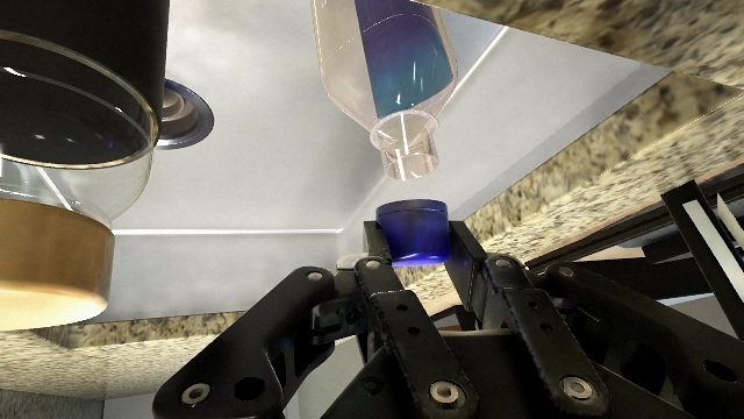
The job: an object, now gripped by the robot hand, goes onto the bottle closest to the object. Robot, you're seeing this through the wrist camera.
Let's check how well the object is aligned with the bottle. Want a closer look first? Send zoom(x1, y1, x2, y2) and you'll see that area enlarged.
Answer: zoom(350, 150, 550, 350)
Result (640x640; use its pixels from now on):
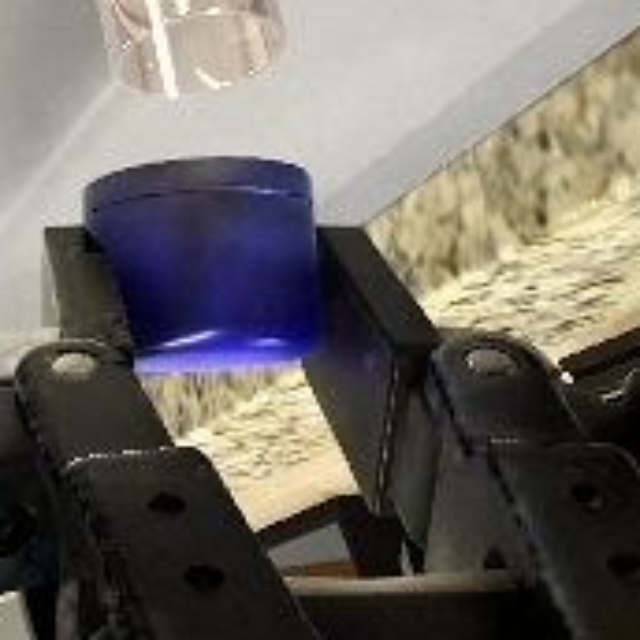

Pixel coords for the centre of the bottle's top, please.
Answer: (198, 55)

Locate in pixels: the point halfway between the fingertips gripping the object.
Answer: (193, 289)

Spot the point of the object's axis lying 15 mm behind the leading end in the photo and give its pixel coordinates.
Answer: (203, 297)

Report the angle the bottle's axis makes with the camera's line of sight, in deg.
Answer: 62

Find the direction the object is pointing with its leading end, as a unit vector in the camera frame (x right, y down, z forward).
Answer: [-0.04, -0.97, 0.24]

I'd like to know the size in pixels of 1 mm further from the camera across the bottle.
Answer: 3.3

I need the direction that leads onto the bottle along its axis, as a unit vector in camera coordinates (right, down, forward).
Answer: [-0.16, -0.91, 0.39]

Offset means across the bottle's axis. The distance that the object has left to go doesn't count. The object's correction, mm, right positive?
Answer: 4 mm

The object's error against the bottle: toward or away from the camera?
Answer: Toward

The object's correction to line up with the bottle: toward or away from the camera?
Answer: Away

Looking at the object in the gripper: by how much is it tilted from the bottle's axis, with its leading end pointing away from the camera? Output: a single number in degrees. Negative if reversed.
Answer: -8

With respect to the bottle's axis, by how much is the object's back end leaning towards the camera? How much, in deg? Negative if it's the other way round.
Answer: -8
